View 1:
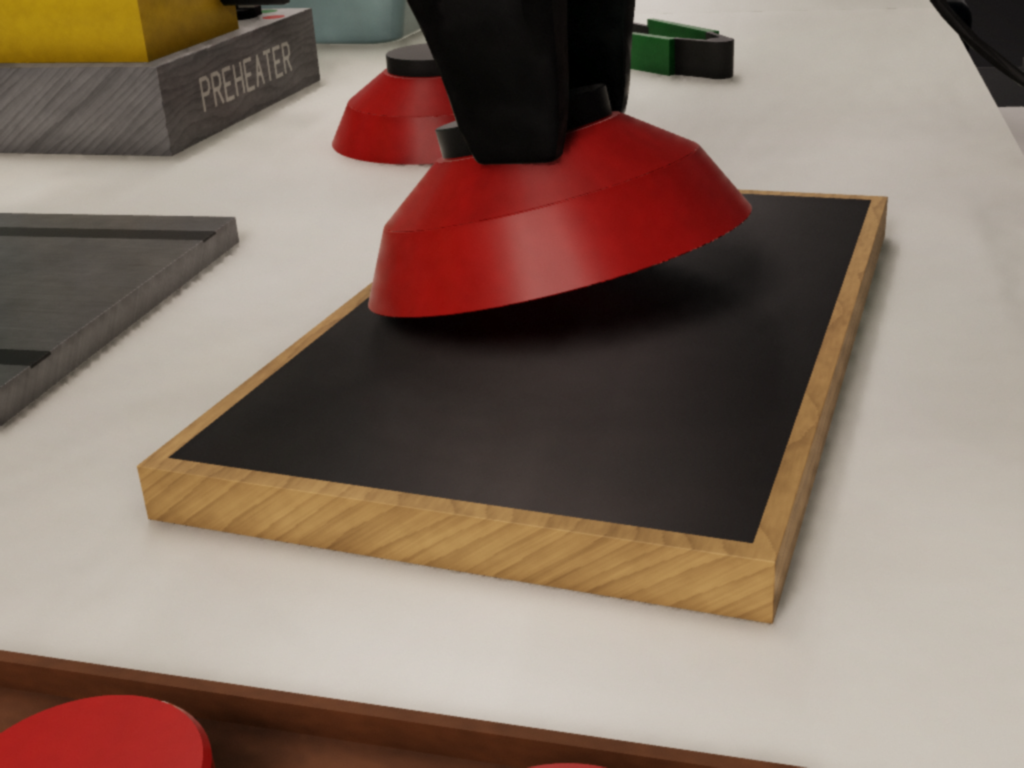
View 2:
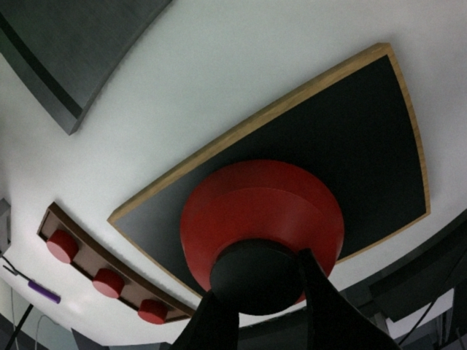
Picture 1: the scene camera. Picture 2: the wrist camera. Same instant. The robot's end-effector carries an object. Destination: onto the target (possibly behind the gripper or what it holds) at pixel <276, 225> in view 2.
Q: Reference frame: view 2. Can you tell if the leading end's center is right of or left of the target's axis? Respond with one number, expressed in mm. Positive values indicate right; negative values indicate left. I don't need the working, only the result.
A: -11.0
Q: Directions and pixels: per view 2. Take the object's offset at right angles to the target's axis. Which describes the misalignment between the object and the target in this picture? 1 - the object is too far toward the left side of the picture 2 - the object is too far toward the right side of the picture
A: 1
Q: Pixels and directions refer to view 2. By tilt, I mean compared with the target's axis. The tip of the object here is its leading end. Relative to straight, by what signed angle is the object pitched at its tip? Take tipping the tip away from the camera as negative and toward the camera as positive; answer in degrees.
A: -14°
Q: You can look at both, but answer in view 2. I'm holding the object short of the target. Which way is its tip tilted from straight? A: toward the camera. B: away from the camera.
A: B
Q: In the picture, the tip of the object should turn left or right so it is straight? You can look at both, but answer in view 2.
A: left
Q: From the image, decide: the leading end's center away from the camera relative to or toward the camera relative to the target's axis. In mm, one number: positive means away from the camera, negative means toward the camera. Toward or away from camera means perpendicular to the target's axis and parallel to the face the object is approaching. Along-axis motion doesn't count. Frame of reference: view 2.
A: -2.0
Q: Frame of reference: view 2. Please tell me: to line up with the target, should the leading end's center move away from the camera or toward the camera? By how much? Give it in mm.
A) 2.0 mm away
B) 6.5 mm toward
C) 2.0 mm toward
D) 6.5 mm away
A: A
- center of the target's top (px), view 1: (592, 302)
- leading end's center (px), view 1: (556, 252)
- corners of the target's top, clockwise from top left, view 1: (133, 466), (504, 177), (889, 196), (777, 563)
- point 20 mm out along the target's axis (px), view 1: (590, 234)
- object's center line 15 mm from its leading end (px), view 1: (543, 199)
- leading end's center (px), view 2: (260, 243)
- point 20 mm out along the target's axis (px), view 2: (278, 247)
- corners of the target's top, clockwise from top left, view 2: (105, 220), (390, 41), (431, 213), (211, 306)
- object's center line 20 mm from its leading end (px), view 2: (259, 262)
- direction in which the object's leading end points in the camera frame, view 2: [0.15, -0.26, 0.95]
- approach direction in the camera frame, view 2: [0.08, -0.49, 0.87]
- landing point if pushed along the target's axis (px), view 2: (260, 224)
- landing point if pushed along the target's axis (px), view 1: (559, 311)
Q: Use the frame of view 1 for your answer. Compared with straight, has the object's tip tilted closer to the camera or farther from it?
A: Closer to the camera.
